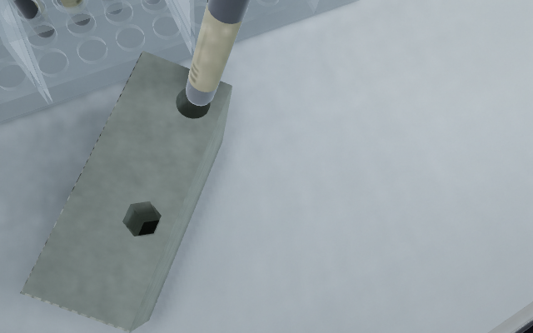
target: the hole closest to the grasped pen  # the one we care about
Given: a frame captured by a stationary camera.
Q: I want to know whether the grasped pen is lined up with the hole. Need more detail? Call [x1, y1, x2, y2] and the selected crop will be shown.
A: [160, 20, 290, 150]
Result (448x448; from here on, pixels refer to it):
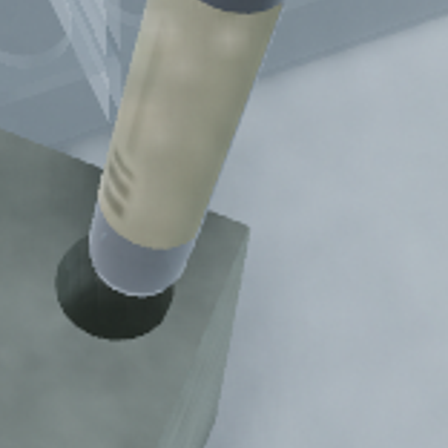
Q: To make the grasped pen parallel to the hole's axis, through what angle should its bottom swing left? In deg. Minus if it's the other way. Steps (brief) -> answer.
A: Bottom at (134, 262)
30 mm back along its center line: (194, 72)
If it were straight, that would be at (137, 105)
The difference has a component of 57.4 px right
At about 12.62 px/mm, that's 57.4 / 12.62 = 4.5 mm
Its top leans asin(4.5 / 30) = 9° that way, so its bottom points left
So: -9
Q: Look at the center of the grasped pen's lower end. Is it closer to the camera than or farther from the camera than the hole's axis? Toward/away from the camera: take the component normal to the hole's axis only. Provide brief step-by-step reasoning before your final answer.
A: Bottom at (134, 262), hole at (116, 284)
Gap along the axis ≈ 2.1 mm
Pushed straight in, it lands at (134, 271)
Its miss has a component of 13.9 px farther from the camera
Scale that way ≈ 9.36 px/mm
Offset = 13.9 / 9.36 = 1.5 mm
So: farther
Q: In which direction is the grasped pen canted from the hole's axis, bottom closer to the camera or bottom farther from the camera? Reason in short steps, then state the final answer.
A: Bottom at (134, 262)
30 mm back along its center line: (194, 72)
If it were straight, that would be at (137, 105)
The difference has a component of 39.1 px farther from the camera
At about 11.17 px/mm, that's 39.1 / 11.17 = 3.5 mm
Its top leans asin(3.5 / 30) = 7° that way, so its bottom points closer to the camera
So: closer
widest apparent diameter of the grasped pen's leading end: 94 px
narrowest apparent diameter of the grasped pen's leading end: 77 px
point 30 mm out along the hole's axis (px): (115, 134)
